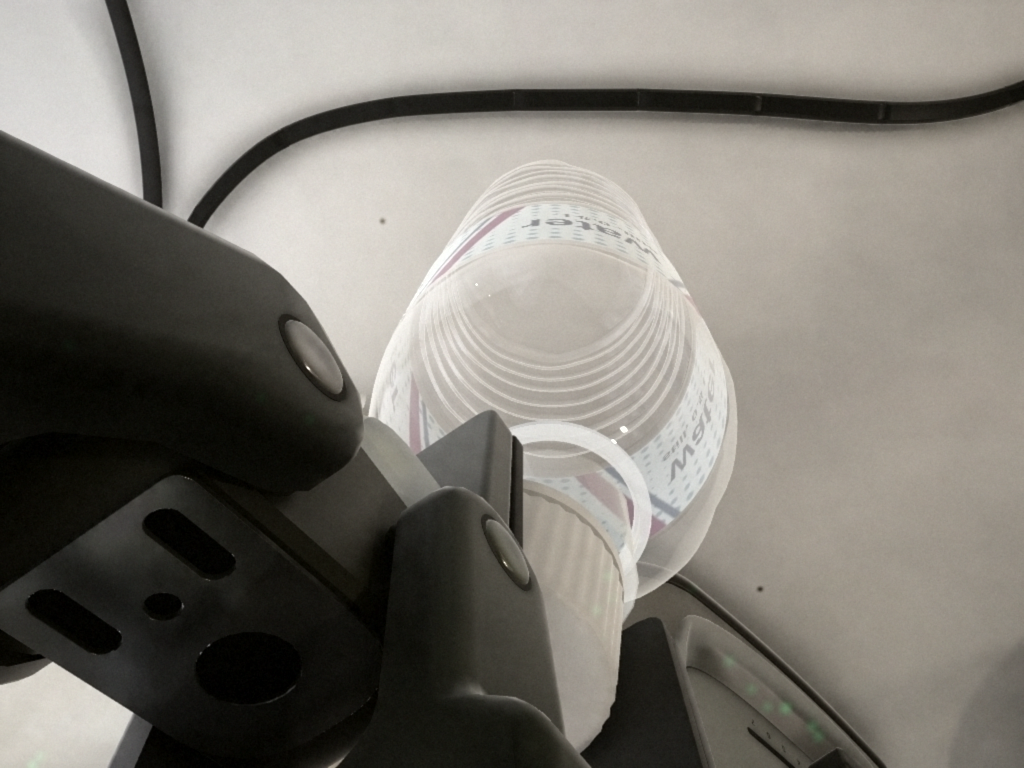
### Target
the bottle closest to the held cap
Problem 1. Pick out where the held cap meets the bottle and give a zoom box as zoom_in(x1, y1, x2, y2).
zoom_in(240, 250, 740, 750)
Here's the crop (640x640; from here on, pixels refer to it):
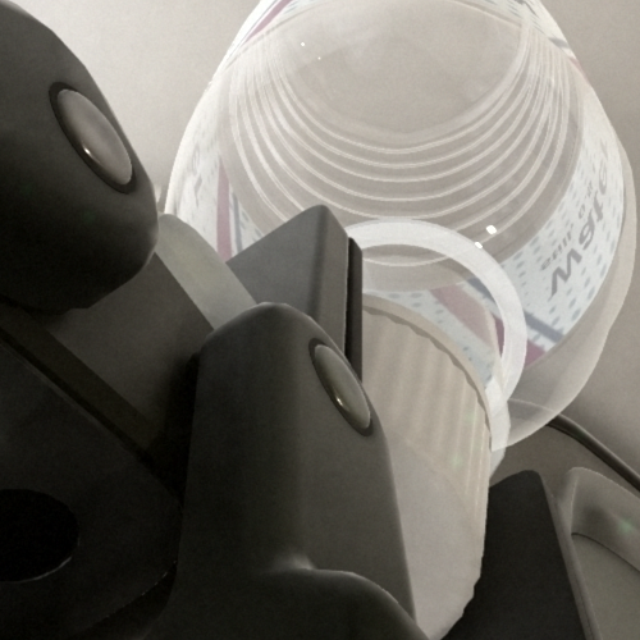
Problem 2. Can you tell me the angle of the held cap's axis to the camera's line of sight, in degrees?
34
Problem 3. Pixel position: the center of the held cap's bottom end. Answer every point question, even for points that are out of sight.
[343, 423]
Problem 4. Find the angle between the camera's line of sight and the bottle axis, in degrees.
32
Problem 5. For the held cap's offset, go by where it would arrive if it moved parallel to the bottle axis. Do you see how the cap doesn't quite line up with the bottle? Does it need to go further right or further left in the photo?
It needs to go further right.
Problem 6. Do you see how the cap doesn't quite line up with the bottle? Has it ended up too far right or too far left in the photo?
It's ended up too far left.
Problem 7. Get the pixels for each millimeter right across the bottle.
10.4
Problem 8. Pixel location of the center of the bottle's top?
[393, 424]
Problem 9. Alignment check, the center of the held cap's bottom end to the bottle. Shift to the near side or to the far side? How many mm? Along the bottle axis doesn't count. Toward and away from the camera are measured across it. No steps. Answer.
2.2 mm to the far side
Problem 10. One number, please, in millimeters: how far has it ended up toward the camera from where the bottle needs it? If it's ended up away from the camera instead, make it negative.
+2.2 mm
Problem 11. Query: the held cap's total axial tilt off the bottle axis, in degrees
6
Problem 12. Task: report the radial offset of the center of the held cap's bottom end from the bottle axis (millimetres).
5.3
